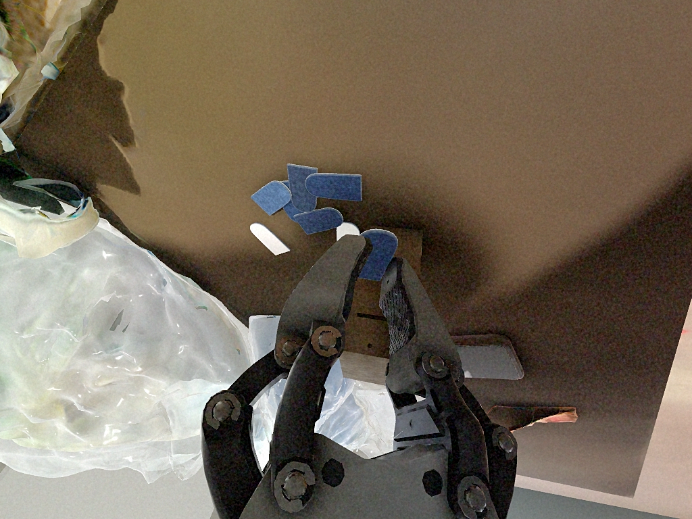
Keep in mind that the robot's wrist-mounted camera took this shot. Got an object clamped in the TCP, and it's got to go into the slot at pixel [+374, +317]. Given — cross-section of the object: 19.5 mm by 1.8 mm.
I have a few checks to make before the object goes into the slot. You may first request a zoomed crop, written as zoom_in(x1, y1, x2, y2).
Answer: zoom_in(260, 150, 440, 330)
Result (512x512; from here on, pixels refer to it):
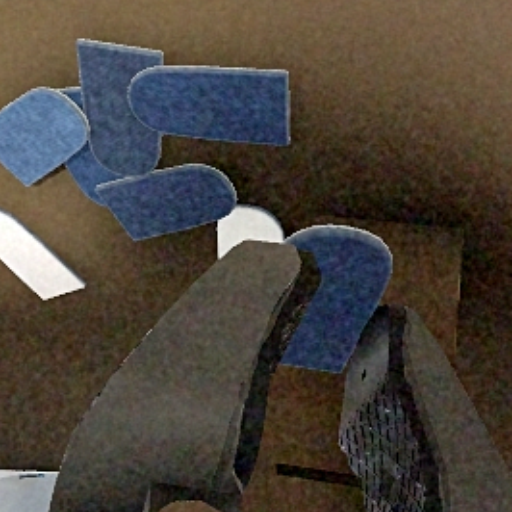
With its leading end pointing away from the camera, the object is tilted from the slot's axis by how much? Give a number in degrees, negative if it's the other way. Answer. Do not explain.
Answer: +6
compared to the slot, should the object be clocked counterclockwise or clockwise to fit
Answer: clockwise
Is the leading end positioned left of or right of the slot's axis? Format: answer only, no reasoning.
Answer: left
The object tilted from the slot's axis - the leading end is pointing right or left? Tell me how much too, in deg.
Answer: left, 15°
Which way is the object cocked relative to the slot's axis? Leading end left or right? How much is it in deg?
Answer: left, 15°
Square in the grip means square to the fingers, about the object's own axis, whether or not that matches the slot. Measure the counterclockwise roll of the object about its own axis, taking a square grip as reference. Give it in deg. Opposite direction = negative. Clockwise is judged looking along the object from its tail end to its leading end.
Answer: +1
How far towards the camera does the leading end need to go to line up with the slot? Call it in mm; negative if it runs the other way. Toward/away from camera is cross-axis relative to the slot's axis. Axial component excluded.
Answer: +8.4
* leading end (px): (287, 361)
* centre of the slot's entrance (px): (326, 476)
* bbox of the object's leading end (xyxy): [233, 349, 341, 374]
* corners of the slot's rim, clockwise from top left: (276, 462), (379, 478), (378, 490), (273, 473)
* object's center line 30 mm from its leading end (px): (335, 260)
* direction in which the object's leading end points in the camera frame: [-0.19, 0.55, 0.81]
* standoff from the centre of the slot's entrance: 25.9 mm
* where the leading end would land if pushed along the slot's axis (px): (291, 439)
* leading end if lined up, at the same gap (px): (327, 400)
